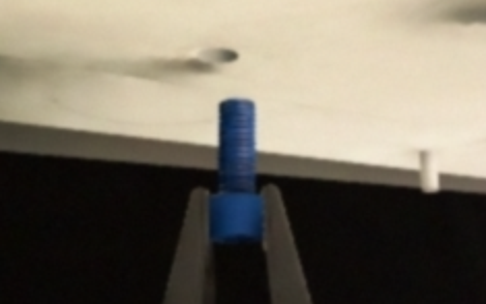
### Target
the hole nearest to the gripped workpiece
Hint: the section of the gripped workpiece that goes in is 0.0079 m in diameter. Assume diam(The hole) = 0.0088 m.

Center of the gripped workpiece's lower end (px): (237,104)
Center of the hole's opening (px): (217,56)
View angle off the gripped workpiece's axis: 70°
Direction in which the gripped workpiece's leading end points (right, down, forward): [-0.02, -0.93, 0.36]
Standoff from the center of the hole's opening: 10.0 mm
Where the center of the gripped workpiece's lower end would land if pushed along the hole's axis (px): (238,60)
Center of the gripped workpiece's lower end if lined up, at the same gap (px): (216,101)

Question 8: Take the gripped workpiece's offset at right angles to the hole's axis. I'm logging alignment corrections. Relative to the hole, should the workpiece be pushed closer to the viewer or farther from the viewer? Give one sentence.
It should be pushed closer to the viewer.

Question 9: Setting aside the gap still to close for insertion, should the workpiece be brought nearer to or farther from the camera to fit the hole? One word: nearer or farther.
nearer

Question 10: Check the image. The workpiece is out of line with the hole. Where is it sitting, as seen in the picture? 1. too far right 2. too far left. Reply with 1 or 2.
1

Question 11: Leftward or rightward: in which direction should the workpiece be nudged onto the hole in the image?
Leftward

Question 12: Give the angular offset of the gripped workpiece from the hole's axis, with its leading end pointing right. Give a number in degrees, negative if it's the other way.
0

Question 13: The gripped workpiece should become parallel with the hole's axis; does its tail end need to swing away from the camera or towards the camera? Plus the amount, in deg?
3° away
